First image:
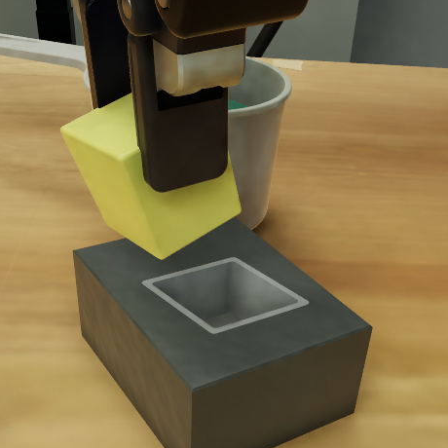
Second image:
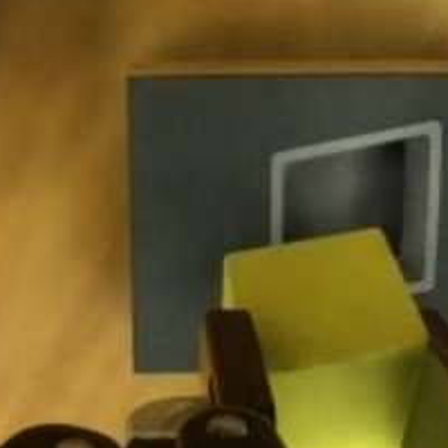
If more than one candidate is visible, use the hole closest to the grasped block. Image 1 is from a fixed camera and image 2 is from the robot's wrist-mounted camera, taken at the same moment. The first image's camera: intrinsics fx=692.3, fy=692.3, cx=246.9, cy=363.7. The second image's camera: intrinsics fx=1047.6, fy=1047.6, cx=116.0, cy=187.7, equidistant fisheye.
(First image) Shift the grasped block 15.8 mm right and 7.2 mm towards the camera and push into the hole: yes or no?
No. Tilt the grasped block's rear end 16° right and 11° away from the camera, pivoting on its leading end. Then make that move, and guide it straight in.
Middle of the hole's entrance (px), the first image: [224, 292]
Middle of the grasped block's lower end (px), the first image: [173, 219]
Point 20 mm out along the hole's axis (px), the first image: [228, 233]
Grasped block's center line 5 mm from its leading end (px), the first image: [168, 205]
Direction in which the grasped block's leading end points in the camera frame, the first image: [0.21, 0.62, 0.76]
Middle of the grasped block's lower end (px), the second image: [297, 303]
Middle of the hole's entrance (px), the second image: [355, 222]
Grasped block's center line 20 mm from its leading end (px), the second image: [314, 375]
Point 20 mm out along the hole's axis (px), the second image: [376, 247]
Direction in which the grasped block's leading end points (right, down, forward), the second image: [0.00, -0.51, 0.86]
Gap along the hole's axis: 20.0 mm
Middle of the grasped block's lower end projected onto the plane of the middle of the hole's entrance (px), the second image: [283, 273]
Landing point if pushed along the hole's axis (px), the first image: [173, 277]
